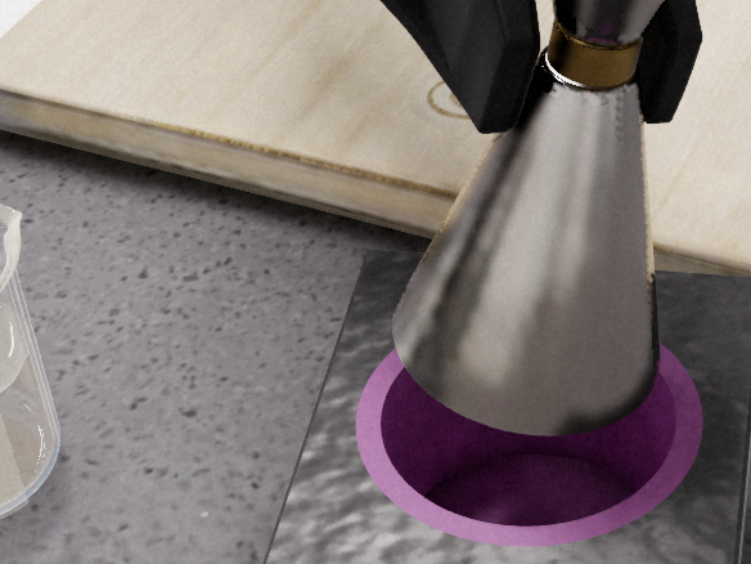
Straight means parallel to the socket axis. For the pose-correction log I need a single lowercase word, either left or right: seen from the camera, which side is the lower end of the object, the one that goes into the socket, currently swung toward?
left
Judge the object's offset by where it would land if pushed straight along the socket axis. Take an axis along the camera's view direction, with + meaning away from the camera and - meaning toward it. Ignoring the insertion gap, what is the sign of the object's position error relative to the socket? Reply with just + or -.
+
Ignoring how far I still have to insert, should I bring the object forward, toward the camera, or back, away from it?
I should bring it forward.
